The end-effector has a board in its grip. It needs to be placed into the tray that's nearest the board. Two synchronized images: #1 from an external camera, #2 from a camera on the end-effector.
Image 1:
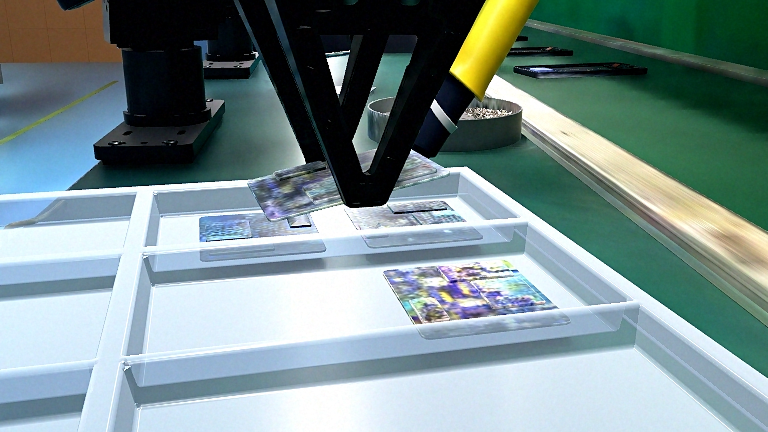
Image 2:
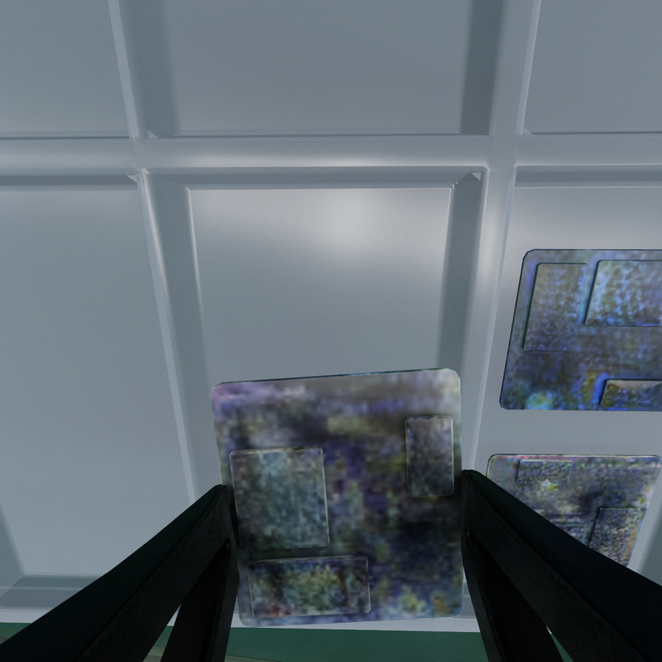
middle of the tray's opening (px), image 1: (368, 274)
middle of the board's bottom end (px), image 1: (343, 179)
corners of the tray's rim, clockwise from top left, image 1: (141, 252), (528, 221), (634, 300), (122, 355)
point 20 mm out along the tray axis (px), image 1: (368, 224)
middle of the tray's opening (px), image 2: (320, 442)
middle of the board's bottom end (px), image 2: (342, 503)
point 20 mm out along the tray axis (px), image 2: (317, 483)
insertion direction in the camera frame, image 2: [0.02, -0.33, 0.94]
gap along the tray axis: 36.1 mm
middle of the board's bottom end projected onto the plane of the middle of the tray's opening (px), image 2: (342, 422)
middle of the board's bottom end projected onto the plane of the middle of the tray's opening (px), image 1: (344, 269)
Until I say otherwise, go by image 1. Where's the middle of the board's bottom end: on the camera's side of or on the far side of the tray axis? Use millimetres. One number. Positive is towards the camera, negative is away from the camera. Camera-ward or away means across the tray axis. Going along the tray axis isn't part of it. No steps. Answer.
-5.7
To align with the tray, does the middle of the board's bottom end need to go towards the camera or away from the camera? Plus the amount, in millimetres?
5.7 mm towards
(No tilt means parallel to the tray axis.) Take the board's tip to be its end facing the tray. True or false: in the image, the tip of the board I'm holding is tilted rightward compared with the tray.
True
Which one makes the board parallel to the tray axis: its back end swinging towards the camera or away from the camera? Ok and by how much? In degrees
1 degree away
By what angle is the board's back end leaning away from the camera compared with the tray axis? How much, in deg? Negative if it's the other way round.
-1
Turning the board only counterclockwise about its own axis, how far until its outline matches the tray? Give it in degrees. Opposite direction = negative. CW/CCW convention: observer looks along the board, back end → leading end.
-4
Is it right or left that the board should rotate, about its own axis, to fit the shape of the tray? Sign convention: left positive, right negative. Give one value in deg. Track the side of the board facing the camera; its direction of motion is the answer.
4
